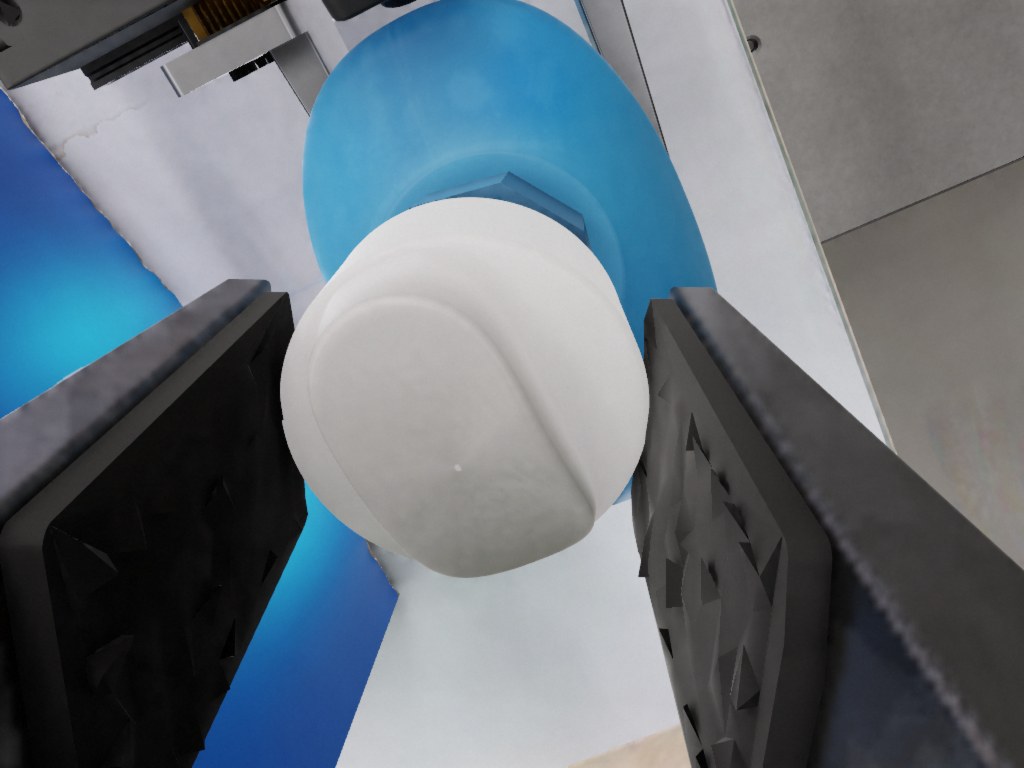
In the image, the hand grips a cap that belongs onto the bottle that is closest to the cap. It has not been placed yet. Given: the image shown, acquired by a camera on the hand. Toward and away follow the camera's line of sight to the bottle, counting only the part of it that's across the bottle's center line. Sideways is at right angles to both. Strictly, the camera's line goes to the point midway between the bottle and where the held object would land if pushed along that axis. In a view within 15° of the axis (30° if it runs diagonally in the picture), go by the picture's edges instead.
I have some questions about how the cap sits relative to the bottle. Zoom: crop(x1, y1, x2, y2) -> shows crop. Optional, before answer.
crop(220, 110, 730, 620)
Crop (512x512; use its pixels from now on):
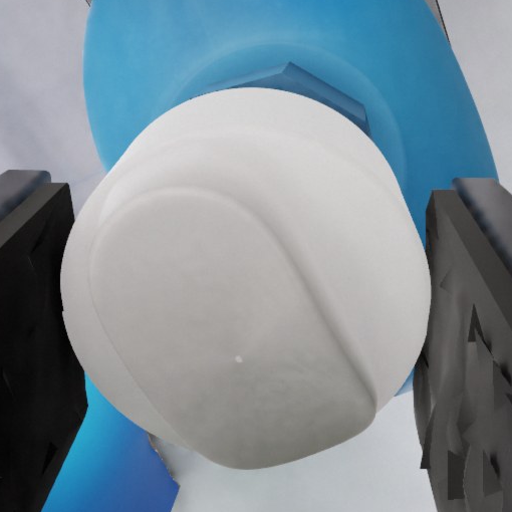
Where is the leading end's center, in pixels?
(254, 239)
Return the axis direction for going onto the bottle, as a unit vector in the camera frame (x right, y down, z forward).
[0.07, -0.33, 0.94]
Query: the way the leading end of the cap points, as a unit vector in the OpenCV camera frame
[0.01, -0.42, 0.91]
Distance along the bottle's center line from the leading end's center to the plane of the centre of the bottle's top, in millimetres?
7.8 mm
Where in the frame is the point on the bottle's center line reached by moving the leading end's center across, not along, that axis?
(260, 214)
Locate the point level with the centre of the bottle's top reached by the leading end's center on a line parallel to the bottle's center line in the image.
(262, 219)
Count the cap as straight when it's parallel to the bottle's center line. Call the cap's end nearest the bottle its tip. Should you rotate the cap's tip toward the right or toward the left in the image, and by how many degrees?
Toward the right, 5°
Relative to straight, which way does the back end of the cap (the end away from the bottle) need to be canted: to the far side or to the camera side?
Camera side
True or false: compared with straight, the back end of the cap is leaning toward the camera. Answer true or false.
false
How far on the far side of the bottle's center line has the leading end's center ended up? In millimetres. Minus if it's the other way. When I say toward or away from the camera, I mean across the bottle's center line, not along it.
2.8
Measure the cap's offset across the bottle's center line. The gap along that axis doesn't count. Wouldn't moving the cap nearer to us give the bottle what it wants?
Yes
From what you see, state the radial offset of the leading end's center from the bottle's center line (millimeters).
2.8
